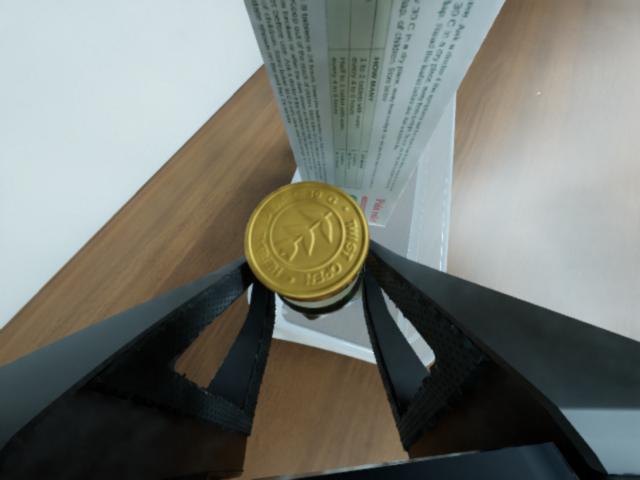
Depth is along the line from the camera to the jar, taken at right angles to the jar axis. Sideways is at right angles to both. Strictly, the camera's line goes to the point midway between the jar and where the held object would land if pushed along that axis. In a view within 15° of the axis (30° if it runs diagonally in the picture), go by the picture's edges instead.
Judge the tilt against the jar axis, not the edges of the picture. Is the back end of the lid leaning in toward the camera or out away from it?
toward

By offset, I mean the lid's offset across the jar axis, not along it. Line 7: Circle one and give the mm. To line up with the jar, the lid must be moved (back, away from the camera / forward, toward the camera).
Forward, toward the camera, 4 mm

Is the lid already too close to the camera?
No

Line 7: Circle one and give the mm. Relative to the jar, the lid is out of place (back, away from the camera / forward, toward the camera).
Back, away from the camera, 4 mm
